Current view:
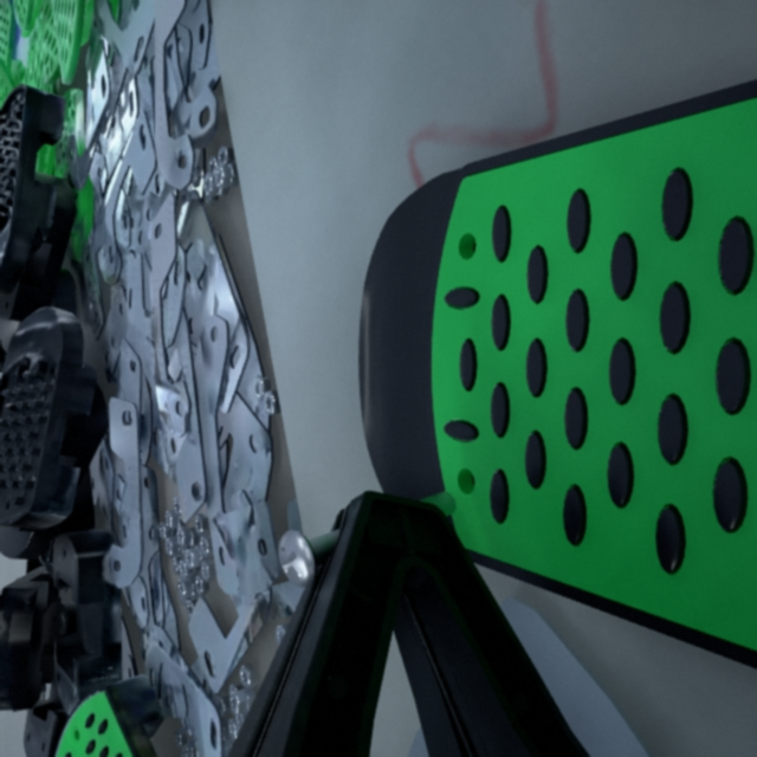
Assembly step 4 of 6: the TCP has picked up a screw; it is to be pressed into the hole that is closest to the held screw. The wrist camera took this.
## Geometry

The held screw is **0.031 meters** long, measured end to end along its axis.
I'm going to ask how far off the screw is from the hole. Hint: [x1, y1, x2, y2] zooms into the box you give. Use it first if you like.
[240, 400, 540, 700]
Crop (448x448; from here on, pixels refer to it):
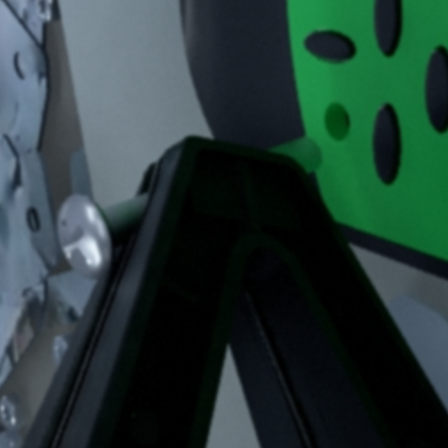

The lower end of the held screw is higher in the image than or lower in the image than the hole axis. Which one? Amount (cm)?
Lower, 0.30 cm

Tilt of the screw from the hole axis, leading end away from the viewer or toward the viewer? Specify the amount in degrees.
Away, 5°

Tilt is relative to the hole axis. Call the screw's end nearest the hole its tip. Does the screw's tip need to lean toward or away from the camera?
It needs to lean toward the camera.

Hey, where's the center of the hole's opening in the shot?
(337, 121)

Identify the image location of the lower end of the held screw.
(309, 153)

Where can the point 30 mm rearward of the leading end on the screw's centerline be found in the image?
(81, 238)

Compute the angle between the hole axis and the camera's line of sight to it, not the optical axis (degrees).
50°

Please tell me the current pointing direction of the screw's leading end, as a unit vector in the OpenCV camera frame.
[0.75, -0.15, 0.64]

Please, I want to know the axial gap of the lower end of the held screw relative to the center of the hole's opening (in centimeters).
0.45 cm

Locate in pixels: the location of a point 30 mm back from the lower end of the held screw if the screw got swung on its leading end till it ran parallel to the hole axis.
(59, 193)

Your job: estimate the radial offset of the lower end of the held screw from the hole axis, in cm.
0.30 cm
